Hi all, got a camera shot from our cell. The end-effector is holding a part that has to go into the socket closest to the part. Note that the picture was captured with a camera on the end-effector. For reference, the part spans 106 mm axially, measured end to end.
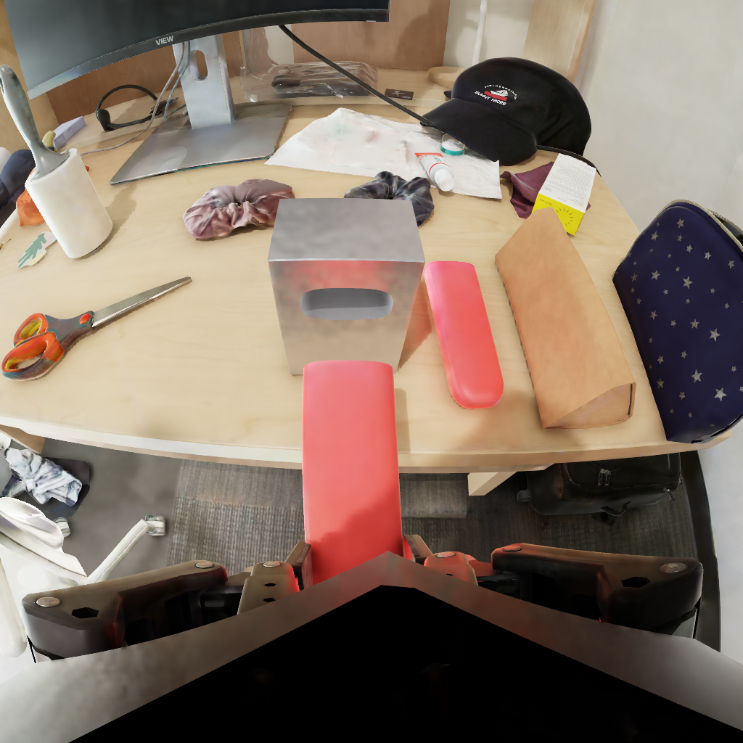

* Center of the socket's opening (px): (346, 304)
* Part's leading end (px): (348, 372)
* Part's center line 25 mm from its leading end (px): (349, 420)
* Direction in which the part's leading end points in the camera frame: [-0.05, -0.84, 0.54]
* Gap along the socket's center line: 33.4 mm
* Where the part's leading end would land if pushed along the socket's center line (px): (346, 316)
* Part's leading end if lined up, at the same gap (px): (348, 361)
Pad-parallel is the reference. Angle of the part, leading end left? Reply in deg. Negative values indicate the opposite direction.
-1
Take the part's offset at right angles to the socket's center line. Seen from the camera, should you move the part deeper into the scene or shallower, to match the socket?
Shallower
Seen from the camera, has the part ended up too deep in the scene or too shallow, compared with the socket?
Too deep
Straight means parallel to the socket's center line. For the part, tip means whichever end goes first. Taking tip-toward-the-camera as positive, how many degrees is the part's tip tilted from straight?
-2 degrees
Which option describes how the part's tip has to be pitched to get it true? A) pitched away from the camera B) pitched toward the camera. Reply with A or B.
B
